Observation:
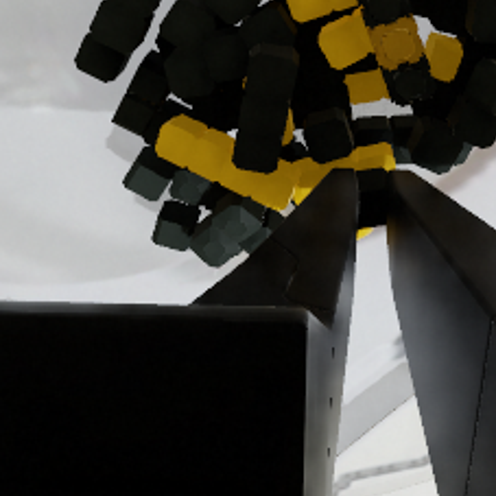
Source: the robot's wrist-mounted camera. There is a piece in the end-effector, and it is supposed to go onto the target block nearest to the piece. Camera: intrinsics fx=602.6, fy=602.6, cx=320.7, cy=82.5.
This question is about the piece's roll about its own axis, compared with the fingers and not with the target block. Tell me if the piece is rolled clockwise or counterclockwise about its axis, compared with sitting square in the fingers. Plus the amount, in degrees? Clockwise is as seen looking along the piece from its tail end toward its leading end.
Counterclockwise, 12 deg
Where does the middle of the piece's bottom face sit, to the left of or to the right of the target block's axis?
Right
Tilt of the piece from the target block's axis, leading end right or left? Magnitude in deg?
Right, 1 deg
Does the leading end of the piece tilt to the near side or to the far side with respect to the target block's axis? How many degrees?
Near side, 8 deg
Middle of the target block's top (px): (344, 182)
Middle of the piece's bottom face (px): (369, 187)
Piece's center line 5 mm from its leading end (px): (370, 204)
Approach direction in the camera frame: [0.00, -0.35, 0.94]
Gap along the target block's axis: 3.3 mm
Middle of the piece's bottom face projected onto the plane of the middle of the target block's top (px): (367, 178)
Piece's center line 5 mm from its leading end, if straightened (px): (371, 200)
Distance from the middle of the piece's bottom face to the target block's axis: 4.7 mm
